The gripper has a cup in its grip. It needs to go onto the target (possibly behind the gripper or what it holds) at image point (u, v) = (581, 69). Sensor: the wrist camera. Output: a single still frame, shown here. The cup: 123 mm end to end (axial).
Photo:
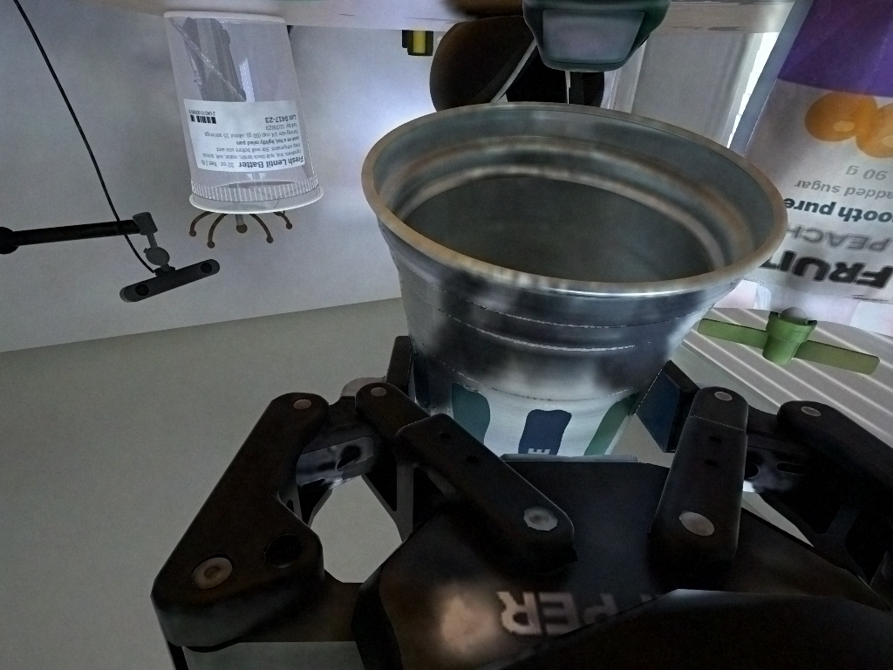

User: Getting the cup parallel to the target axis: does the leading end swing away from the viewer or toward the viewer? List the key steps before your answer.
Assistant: Leading end at [564, 164]
50 mm back along its center line: [531, 320]
If it were straight, that would be at [536, 341]
The difference has a component of 16.6 px away from the viewer
At about 1.65 px/mm, that's 16.6 / 1.65 = 10.1 mm
Its back end leans asin(10.1 / 50) = 12° that way, so its leading end points toward the viewer
Final answer: away
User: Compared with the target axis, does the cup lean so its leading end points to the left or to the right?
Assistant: right
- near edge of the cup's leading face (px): [542, 281]
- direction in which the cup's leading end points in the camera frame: [0.03, -0.72, -0.69]
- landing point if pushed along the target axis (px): [578, 70]
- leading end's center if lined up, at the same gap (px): [567, 160]
